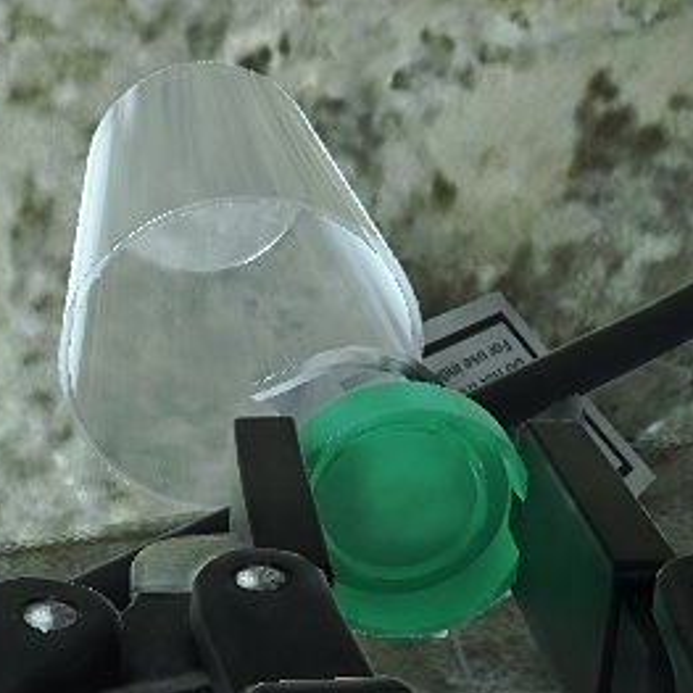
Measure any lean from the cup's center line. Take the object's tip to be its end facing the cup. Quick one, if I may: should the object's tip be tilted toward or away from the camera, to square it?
Toward

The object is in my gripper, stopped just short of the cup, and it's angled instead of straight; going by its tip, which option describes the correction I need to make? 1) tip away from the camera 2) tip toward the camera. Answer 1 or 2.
2

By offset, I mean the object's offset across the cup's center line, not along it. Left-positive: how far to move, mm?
15 mm
